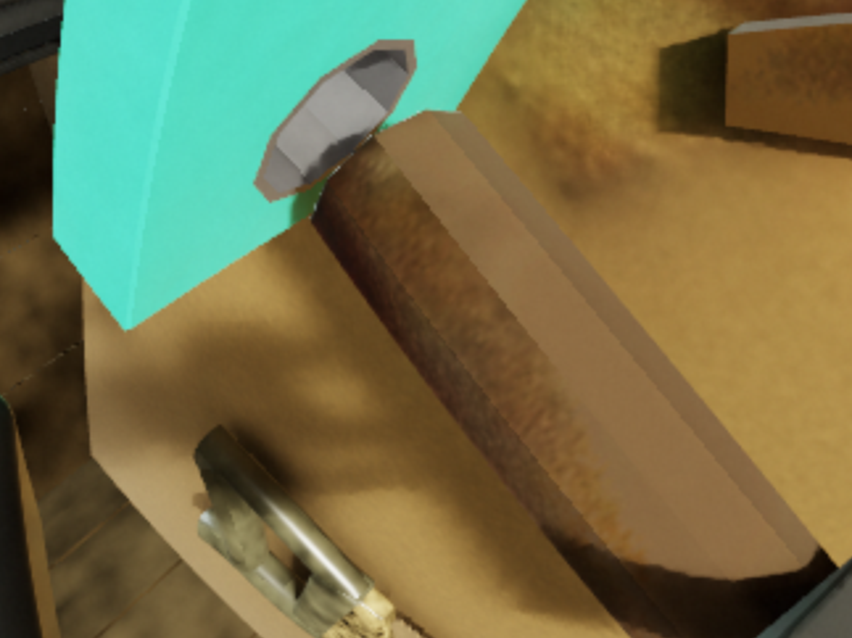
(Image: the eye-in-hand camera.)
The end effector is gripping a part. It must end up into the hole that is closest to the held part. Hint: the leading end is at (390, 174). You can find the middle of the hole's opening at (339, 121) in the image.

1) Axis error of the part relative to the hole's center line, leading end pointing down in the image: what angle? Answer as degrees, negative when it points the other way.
-7

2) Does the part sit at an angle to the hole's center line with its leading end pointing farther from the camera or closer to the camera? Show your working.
If it were straight, the part would be seen about 75° from end-on
It's seen about 65° from end-on
Its back end leans 75 - 65 = 10° closer to the camera, so its leading end points farther from the camera
Answer: Farther

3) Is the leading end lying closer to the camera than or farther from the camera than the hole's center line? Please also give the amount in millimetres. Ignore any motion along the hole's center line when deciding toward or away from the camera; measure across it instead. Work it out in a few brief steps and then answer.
Leading end at (390, 174), hole at (339, 121)
Gap along the axis ≈ 14.3 mm
Pushed straight in, it lands at (340, 124)
Its miss has a component of 3.1 px farther from the camera
Scale that way ≈ 1.85 px/mm
Offset = 3.1 / 1.85 = 1.7 mm
Answer: Farther, 1.7 mm

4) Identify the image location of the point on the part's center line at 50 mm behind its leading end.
(556, 387)

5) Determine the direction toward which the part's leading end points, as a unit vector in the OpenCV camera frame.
[-0.62, -0.76, 0.21]

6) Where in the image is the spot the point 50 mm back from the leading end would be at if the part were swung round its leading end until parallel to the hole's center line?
(582, 363)
